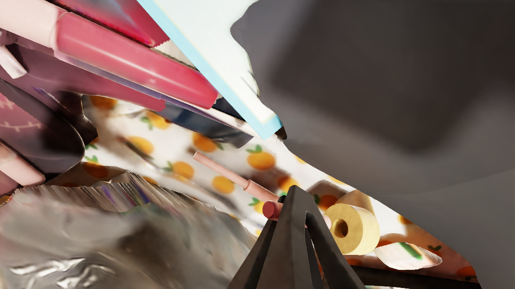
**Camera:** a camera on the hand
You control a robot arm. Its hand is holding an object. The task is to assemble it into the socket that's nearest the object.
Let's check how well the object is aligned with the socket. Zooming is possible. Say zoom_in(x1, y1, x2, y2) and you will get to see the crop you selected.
zoom_in(280, 180, 380, 280)
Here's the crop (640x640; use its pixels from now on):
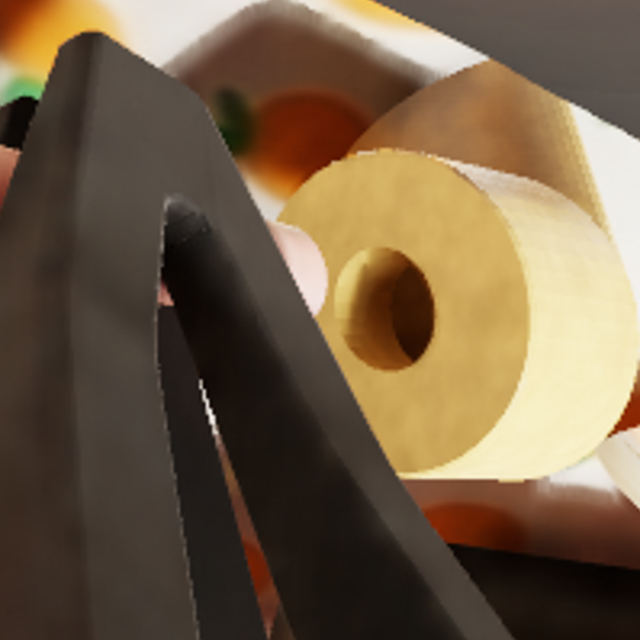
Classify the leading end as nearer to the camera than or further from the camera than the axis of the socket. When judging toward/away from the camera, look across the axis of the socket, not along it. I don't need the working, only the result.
Nearer
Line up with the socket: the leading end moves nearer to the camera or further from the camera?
Further
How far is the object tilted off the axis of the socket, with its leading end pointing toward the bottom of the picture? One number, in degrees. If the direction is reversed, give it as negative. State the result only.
3.6
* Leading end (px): (285, 277)
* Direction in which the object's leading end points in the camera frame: [0.72, 0.32, 0.61]
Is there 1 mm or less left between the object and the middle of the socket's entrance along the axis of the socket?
No
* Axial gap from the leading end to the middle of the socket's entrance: 20 mm
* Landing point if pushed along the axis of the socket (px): (408, 294)
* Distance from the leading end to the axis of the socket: 3 mm
